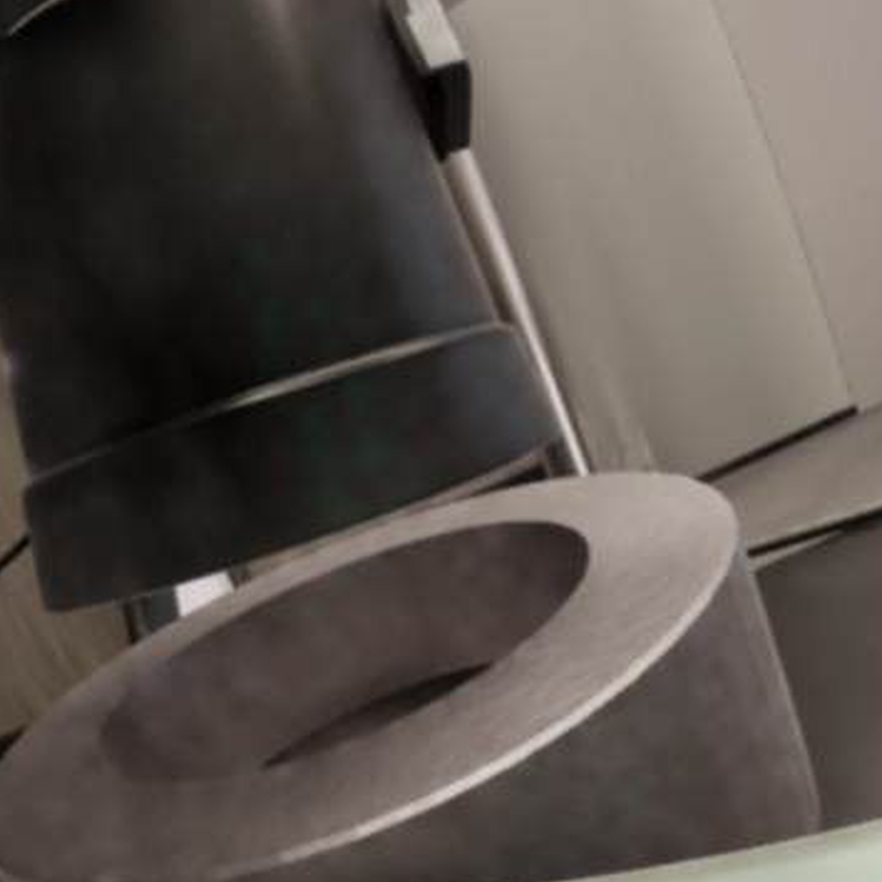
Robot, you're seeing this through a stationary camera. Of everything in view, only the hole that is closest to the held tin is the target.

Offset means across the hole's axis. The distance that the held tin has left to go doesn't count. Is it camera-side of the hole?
Yes.
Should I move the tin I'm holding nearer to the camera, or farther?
I should move it farther.
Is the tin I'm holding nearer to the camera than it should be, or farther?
It's nearer than it should be.
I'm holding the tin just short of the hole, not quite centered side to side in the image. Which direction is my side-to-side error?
Rightward.
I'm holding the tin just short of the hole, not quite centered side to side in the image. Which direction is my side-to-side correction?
Leftward.
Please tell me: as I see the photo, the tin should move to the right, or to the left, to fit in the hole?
To the left
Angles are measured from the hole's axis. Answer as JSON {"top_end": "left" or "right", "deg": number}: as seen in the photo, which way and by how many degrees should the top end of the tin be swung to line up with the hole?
{"top_end": "left", "deg": 4}
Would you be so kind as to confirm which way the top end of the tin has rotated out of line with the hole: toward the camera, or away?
Away
